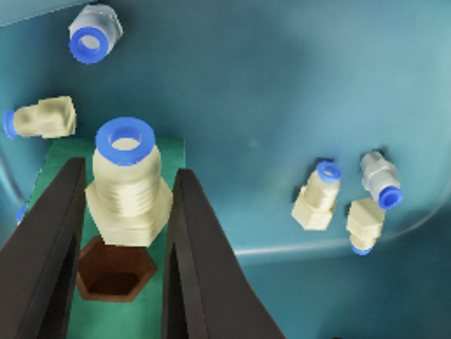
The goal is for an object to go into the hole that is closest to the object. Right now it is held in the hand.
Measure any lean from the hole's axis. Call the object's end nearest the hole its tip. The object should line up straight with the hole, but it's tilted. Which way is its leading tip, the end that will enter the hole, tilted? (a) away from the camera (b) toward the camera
a
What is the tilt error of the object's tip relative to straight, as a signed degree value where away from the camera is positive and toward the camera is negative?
+11°
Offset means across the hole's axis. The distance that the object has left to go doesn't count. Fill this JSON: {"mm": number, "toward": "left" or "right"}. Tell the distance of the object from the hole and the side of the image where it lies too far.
{"mm": 5.9, "toward": "right"}
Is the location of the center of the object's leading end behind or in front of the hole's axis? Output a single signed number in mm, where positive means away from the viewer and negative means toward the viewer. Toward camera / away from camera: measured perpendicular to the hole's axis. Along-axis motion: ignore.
-0.7
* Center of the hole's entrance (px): [111, 266]
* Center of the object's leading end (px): [130, 215]
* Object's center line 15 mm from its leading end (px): [127, 174]
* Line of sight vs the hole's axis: 36°
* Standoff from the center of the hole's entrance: 20.2 mm
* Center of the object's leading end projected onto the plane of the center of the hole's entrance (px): [134, 266]
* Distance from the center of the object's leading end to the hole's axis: 6.0 mm
